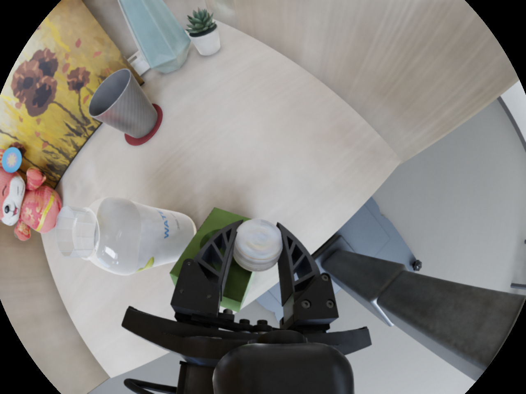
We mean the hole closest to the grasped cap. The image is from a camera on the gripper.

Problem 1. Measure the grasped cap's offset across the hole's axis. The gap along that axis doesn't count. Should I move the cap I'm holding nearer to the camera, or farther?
I should move it farther.
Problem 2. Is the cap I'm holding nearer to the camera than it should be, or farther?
It's nearer than it should be.
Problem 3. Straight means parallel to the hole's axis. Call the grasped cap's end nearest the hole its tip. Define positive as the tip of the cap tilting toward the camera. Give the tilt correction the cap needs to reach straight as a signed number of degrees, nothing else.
10
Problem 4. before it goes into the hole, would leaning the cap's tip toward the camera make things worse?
no
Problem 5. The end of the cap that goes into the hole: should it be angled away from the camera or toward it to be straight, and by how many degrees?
Toward the camera, 10°
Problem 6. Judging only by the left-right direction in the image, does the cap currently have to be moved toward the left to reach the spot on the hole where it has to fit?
Yes
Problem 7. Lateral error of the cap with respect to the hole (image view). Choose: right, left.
Right
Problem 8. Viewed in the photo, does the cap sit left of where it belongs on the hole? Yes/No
No
